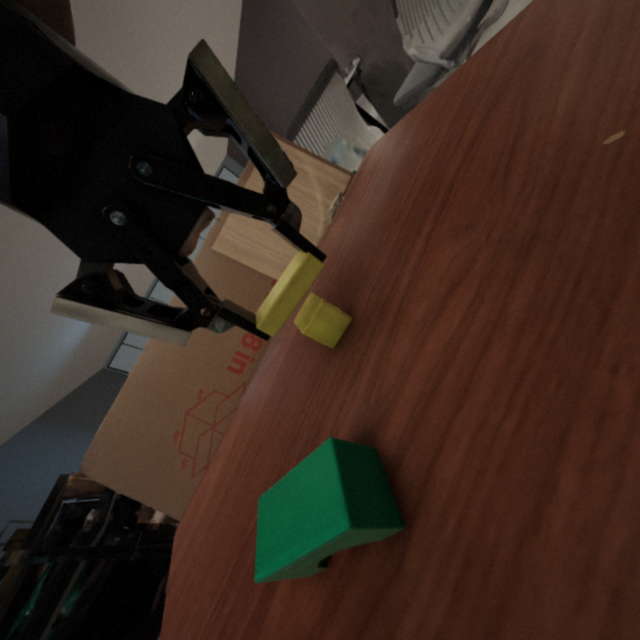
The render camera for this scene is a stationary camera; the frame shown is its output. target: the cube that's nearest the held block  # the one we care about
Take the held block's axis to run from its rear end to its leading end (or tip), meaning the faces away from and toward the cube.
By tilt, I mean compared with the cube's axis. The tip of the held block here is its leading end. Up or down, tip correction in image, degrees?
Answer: Up 4°

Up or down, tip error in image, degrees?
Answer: Down 4°

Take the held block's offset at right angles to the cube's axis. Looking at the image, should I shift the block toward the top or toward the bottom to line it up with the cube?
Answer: Shift it toward the bottom of the image.

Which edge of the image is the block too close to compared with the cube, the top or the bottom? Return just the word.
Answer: top
